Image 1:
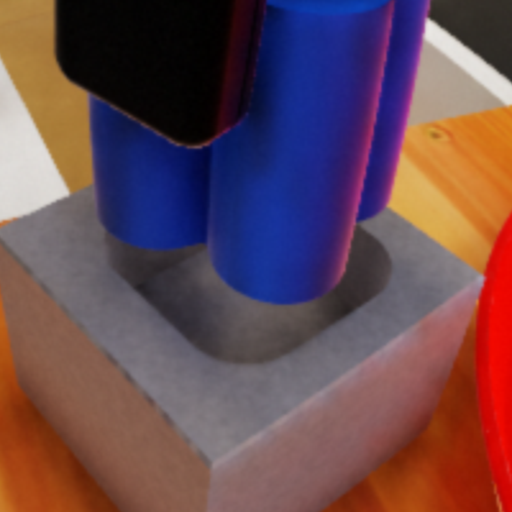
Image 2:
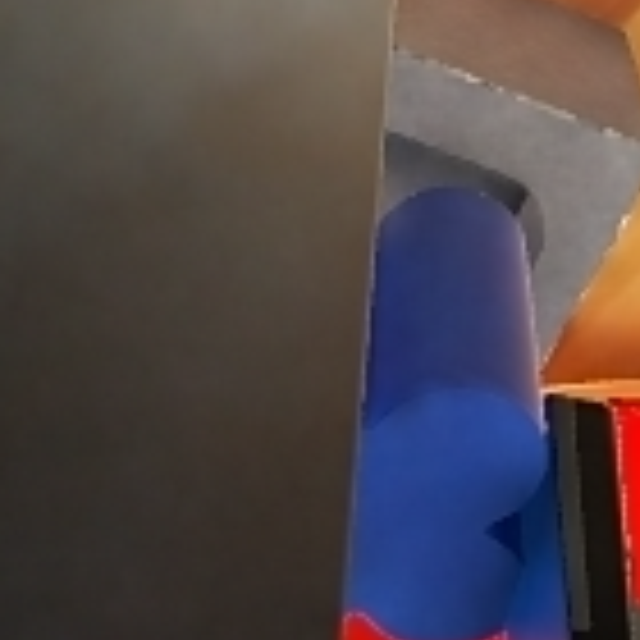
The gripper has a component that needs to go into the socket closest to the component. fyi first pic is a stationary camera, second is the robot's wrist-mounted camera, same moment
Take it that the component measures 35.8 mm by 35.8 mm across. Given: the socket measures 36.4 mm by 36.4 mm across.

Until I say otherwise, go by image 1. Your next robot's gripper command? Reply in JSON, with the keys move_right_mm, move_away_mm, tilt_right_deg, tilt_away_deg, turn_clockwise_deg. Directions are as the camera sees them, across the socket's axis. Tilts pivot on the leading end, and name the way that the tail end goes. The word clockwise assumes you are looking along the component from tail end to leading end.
{"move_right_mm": 0.7, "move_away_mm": 0.5, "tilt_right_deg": -1, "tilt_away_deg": 1, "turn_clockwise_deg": 21}
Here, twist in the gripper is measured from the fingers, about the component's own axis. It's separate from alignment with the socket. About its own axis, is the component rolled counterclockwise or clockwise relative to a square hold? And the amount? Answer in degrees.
7.7° counterclockwise
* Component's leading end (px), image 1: (247, 194)
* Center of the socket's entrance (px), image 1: (248, 251)
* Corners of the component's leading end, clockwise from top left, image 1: (68, 219), (199, 97), (407, 173), (310, 327)
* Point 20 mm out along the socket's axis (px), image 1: (257, 139)
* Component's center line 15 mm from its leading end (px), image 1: (255, 103)
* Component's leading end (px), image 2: (370, 311)
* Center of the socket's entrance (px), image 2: (377, 266)
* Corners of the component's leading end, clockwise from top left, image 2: (220, 174), (532, 188), (506, 433), (223, 421)
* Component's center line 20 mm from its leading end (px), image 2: (366, 412)
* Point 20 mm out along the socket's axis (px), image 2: (376, 356)
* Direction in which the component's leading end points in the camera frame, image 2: [0.03, -0.48, 0.87]
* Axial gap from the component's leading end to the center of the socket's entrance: 1.11 cm
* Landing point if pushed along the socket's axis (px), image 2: (371, 263)
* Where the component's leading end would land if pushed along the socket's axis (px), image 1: (243, 253)
